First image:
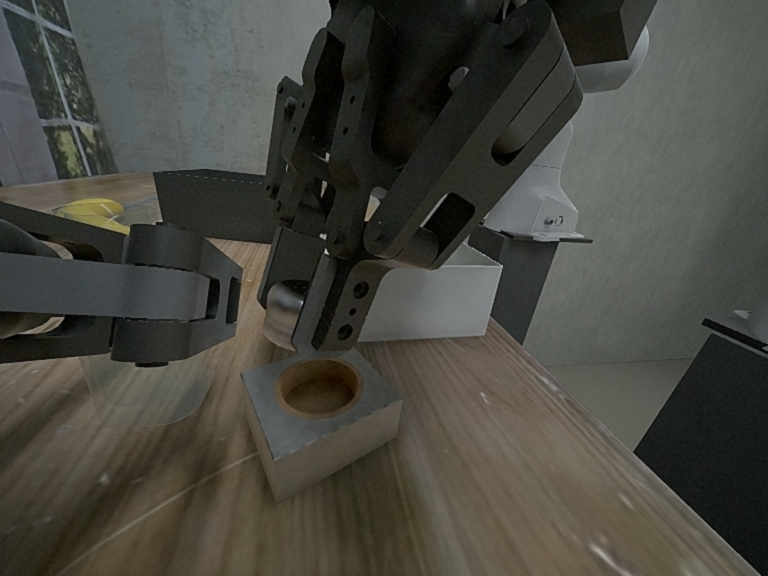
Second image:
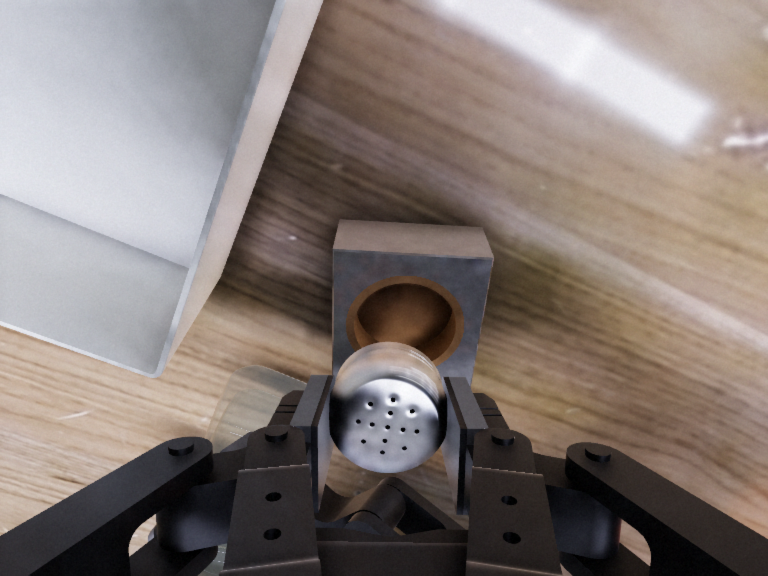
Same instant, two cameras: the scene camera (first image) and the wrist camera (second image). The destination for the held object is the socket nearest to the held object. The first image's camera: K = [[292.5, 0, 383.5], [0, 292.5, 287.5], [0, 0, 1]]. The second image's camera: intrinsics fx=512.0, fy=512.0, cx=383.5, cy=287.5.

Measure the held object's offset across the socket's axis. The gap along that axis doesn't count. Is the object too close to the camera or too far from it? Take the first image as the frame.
Too far
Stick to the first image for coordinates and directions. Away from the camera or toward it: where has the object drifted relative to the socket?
Away from it
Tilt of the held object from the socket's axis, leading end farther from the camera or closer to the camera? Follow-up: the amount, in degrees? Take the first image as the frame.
Closer, 7°
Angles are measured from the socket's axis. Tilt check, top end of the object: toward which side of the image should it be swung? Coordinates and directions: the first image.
Left
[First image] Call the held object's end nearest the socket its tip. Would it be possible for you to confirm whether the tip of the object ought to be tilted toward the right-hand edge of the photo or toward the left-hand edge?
It ought to be tilted toward the right-hand edge.
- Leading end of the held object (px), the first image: (303, 333)
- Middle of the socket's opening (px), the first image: (320, 383)
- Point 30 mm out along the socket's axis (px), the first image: (321, 329)
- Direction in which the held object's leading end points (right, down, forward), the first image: [-0.29, 0.93, 0.23]
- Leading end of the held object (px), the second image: (388, 392)
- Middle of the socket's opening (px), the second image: (404, 327)
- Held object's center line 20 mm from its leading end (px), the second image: (387, 426)
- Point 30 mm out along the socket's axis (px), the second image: (407, 384)
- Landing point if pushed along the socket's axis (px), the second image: (389, 341)
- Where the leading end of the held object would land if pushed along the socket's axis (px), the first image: (303, 381)
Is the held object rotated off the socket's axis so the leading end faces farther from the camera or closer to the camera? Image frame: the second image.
Farther
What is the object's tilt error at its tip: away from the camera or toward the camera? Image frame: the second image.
The tip is off by 15° away from the camera.
